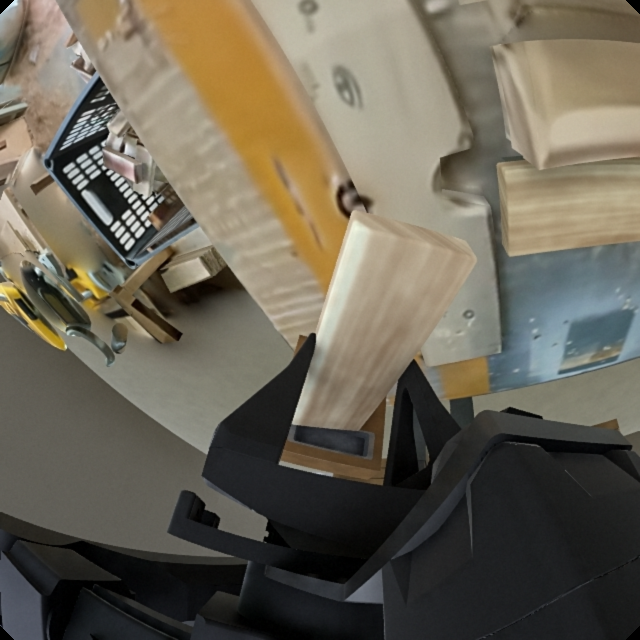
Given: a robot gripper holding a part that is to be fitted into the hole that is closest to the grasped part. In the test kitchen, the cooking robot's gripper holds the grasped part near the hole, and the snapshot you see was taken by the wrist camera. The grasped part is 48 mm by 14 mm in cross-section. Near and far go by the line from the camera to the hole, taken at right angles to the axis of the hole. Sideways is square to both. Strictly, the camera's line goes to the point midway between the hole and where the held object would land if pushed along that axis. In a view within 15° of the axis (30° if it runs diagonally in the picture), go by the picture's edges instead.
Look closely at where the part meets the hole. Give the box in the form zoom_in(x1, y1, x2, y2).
zoom_in(190, 230, 480, 520)
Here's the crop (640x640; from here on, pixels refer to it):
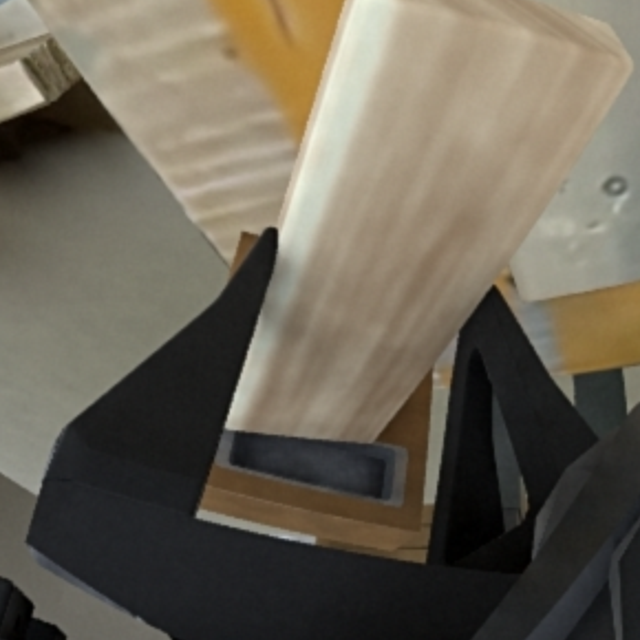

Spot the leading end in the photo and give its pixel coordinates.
(299, 418)

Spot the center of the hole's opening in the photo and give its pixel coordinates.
(315, 457)

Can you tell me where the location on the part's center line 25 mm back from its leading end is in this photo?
(318, 382)

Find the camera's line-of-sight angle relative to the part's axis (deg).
28

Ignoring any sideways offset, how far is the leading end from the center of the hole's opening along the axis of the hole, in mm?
1 mm

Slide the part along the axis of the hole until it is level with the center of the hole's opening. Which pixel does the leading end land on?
(298, 420)

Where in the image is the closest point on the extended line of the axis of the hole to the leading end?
(316, 456)

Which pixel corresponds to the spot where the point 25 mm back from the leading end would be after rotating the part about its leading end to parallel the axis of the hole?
(319, 385)

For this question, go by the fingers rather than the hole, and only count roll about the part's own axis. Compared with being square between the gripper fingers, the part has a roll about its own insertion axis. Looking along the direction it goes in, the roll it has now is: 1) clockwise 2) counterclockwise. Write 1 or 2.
2

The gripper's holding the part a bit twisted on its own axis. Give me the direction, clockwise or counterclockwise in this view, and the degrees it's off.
Counterclockwise, 8°

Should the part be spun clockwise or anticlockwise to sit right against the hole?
clockwise

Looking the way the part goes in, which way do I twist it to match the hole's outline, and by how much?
Clockwise, 9°

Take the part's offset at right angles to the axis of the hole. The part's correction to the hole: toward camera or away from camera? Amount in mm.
Toward camera, 8 mm.

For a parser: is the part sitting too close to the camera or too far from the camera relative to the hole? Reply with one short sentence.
It is too far from the camera.

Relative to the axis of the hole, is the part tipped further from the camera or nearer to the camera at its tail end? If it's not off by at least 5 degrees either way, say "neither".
neither

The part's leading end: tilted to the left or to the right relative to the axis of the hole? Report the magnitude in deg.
1 degree right

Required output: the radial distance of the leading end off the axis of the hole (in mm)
14
